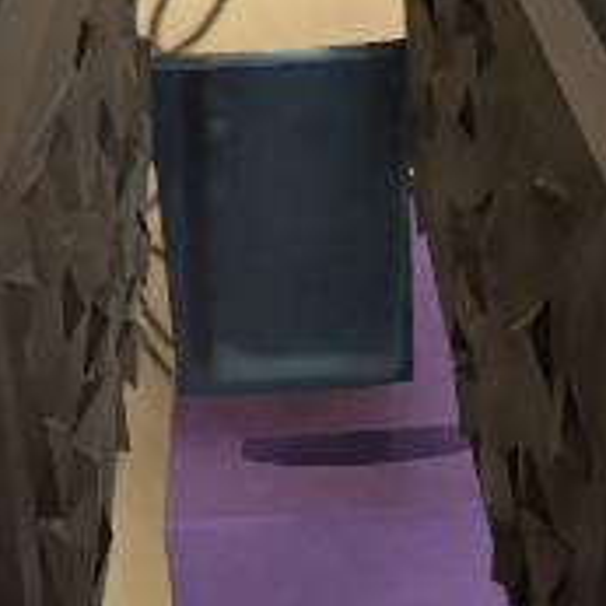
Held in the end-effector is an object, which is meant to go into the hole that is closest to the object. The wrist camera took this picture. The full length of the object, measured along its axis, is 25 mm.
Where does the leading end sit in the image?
(296,386)
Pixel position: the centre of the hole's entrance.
(368,447)
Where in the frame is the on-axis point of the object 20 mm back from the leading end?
(279,120)
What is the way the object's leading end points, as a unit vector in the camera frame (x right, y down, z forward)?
[0.06, 0.92, 0.40]
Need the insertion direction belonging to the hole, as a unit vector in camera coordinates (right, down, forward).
[0.06, 0.92, 0.39]
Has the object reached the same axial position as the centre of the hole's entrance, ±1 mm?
no
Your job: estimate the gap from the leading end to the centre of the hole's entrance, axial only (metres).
0.0086 m
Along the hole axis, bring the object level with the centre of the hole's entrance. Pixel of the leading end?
(303,488)
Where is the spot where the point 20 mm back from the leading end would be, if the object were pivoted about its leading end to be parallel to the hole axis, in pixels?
(277,119)
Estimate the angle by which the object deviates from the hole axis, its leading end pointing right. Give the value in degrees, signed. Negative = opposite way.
0
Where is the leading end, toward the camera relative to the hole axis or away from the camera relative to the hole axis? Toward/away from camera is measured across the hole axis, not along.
toward
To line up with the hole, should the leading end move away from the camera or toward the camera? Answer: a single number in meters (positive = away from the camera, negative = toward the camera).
0.0037
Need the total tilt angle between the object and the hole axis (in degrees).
1°
